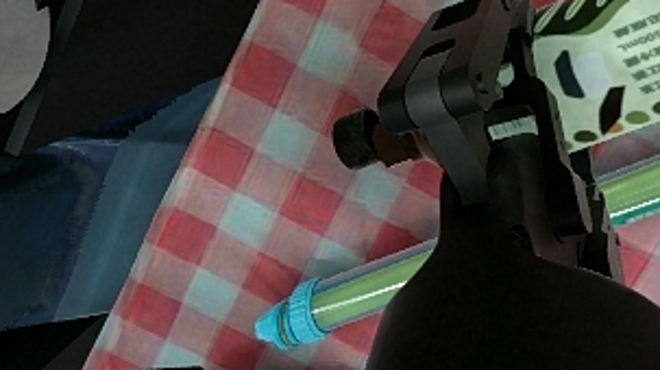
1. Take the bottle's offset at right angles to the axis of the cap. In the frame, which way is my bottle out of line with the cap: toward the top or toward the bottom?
bottom

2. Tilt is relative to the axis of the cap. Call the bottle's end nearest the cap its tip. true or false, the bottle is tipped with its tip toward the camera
false

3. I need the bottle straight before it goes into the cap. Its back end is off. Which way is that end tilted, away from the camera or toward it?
Toward the camera.
